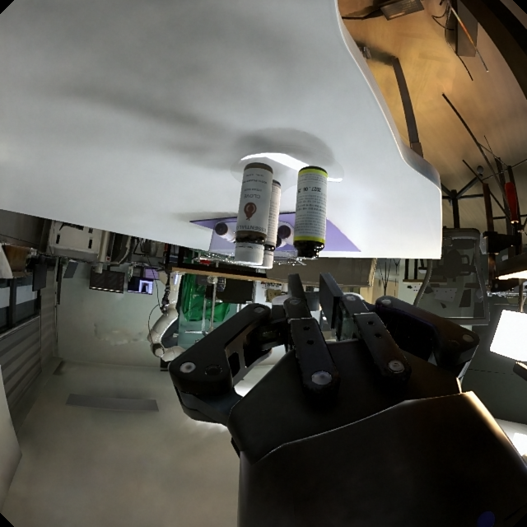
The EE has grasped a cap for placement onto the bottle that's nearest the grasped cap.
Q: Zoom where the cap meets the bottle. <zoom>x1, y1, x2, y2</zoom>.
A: <zoom>280, 230, 380, 330</zoom>
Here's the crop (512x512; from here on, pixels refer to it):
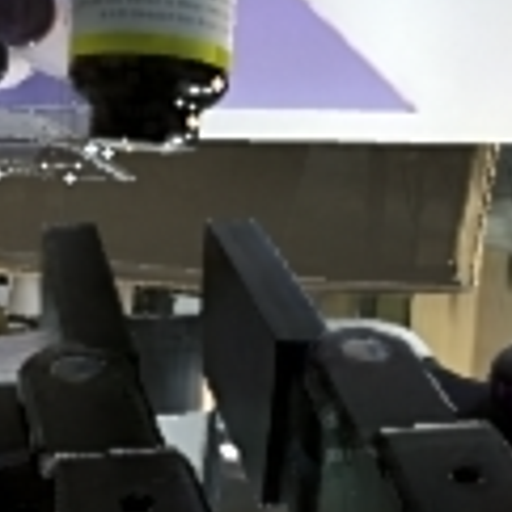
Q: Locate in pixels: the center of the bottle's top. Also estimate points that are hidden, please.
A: (142, 144)
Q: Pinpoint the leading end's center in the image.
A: (138, 315)
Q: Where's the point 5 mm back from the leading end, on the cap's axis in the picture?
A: (139, 350)
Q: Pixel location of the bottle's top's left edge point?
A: (86, 139)
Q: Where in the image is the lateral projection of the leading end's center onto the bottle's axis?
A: (127, 314)
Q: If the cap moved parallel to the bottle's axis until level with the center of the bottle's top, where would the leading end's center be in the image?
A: (154, 143)
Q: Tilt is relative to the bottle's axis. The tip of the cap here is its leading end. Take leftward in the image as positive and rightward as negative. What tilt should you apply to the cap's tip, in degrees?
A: -7.2°
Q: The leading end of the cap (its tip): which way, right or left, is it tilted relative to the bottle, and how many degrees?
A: Left, 7.2°
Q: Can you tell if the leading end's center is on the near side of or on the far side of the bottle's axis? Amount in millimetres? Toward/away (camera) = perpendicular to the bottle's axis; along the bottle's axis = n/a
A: Hard to tell from this view: probably between 11 mm to the near side and 10 mm to the far side. A closer look or another angle would help.
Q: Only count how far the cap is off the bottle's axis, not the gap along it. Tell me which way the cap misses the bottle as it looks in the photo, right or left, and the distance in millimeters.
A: Right, 2 millimeters
